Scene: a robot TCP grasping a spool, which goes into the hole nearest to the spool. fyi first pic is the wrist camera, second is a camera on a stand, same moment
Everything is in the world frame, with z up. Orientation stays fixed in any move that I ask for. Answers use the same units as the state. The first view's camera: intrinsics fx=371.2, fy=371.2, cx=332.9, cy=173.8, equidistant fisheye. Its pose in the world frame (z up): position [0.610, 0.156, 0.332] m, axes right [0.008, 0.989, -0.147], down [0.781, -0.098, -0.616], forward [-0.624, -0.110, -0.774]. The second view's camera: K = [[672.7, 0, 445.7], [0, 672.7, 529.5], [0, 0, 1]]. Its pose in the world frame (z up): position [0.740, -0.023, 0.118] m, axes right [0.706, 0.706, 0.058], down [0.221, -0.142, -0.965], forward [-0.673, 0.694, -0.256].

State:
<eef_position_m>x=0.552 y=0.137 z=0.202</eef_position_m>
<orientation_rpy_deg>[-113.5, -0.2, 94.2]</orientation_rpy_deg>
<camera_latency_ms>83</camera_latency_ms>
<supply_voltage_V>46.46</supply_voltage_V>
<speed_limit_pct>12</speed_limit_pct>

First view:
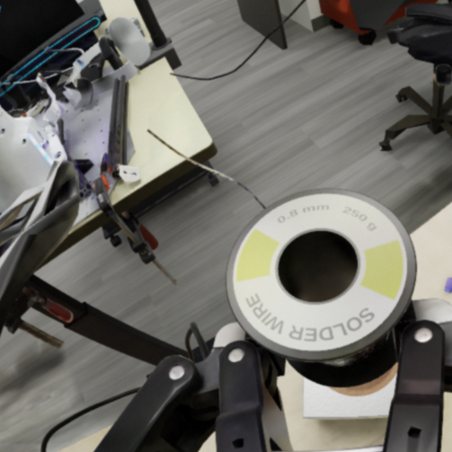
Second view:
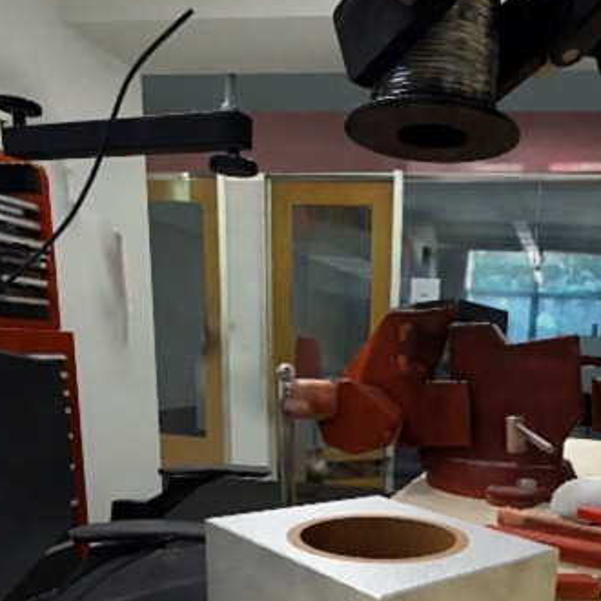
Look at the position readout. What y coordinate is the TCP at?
0.137
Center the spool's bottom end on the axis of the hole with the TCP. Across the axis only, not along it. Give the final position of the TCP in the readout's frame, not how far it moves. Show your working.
Now at x=0.552 y=0.137 z=0.202
Move by x=-0.012 y=-0.006 z=0.000
x: 0.552 - 0.012 = 0.540
y: 0.137 - 0.006 = 0.131
z: 0.202 + 0.000 = 0.202
Answer: x=0.540 y=0.131 z=0.202
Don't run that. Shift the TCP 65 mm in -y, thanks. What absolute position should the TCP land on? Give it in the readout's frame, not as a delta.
x=0.552 y=0.072 z=0.202
